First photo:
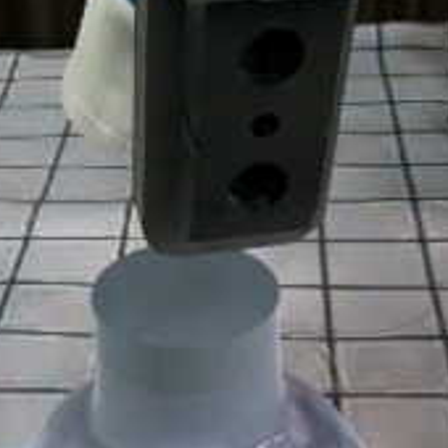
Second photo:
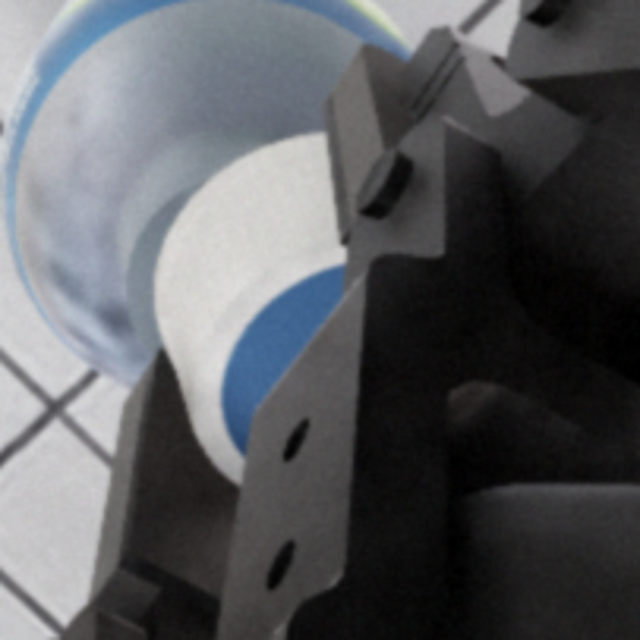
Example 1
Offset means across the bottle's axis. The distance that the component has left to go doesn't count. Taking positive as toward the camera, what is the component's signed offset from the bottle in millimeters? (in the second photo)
+6 mm
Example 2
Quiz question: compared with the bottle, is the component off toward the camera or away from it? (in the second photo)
Toward it
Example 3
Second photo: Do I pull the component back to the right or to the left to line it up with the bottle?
left
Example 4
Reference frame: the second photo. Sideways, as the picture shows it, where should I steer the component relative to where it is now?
Further left
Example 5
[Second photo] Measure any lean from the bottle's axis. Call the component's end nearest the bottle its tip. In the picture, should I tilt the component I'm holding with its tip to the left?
No
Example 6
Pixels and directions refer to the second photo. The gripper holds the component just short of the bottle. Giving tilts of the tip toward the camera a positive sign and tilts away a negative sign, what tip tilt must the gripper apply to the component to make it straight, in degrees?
-18°
